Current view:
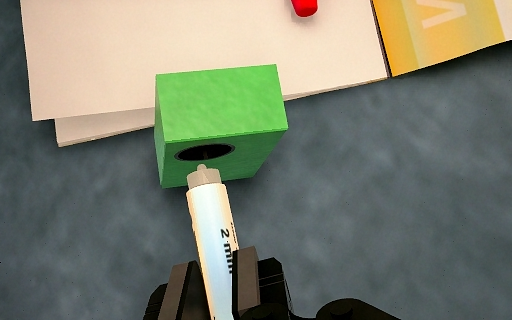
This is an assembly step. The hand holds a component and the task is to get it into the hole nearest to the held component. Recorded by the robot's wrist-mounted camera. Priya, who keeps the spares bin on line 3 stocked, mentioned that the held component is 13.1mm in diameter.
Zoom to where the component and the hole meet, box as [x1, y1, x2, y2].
[90, 110, 300, 320]
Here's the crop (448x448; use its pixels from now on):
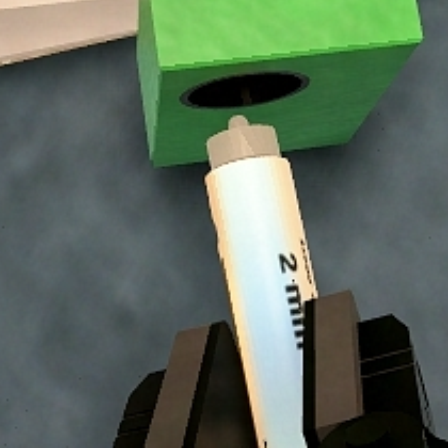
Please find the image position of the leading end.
[236, 115]
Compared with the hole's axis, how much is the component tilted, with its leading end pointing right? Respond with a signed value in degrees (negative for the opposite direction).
-3
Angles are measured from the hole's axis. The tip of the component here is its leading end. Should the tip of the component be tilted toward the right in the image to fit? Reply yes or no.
yes
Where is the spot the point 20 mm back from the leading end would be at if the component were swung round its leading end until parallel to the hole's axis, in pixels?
[255, 241]
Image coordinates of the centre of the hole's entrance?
[245, 90]
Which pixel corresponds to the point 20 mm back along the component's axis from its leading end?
[261, 238]
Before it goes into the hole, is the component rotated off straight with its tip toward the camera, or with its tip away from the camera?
It's rotated with its tip away from the camera.
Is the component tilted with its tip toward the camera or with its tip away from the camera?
It's tilted 4° with its tip away from the camera.
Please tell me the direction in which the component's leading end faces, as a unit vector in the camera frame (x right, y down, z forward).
[-0.21, -0.93, 0.29]
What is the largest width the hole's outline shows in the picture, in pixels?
115
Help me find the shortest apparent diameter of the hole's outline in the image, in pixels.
30
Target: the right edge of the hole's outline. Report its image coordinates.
[302, 82]
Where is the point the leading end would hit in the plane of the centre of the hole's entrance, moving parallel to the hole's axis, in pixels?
[233, 93]
